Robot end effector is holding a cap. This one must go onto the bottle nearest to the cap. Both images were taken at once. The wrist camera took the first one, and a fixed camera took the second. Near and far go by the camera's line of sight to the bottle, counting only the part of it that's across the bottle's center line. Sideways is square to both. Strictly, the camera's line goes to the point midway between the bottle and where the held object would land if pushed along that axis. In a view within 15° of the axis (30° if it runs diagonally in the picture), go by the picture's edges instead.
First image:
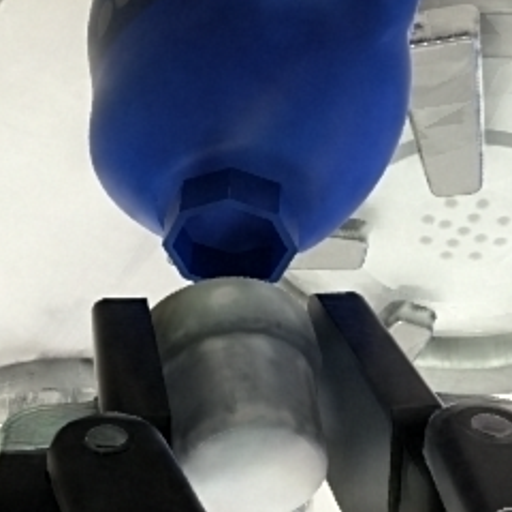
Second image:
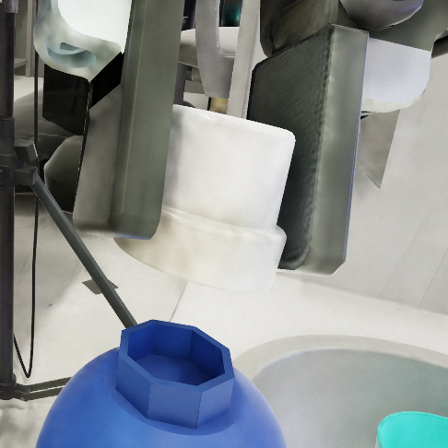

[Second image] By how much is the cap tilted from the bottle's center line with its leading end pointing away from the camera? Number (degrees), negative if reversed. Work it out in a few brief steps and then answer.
If it were straight, the cap would be seen about 63° from end-on
It's seen about 75° from end-on
Its rear end leans 75 - 63 = 12° away from the camera, so its leading end points toward the camera
Final answer: -12

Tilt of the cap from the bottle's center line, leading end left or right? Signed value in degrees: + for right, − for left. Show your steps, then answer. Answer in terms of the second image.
Leading end at (187, 259)
20 mm back along its center line: (222, 139)
If it were straight, that would be at (203, 140)
The difference has a component of 19.1 px right
At about 7.03 px/mm, that's 19.1 / 7.03 = 2.7 mm
Its rear end leans asin(2.7 / 20) = 8° that way, so its leading end points left
Final answer: -8
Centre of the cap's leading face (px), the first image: (221, 342)
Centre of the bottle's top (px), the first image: (229, 248)
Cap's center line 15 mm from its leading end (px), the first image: (240, 423)
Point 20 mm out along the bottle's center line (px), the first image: (220, 355)
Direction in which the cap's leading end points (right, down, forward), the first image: [-0.01, -0.59, 0.81]
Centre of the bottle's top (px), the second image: (174, 352)
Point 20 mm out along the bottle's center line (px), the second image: (188, 246)
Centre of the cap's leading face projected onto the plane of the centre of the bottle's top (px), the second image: (175, 352)
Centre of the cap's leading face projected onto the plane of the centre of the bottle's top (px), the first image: (229, 249)

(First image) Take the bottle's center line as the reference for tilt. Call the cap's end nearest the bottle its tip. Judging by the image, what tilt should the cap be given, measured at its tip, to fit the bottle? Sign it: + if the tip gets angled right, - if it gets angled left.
12°

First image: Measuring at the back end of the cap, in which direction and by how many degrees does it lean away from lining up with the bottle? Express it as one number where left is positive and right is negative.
-12°
